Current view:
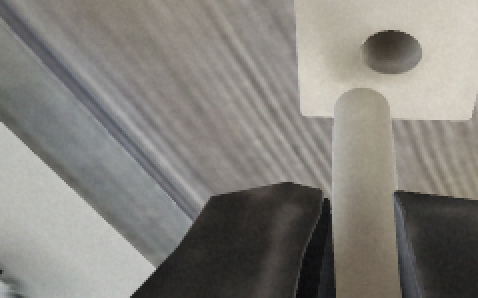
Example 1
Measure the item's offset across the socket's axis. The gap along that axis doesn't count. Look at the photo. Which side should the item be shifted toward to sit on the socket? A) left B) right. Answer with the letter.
B

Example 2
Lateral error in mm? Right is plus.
-4.9 mm

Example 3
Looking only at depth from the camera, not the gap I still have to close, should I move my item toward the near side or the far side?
Toward the near side.

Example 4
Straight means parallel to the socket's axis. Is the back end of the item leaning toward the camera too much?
Yes

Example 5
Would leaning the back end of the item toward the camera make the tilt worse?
Yes
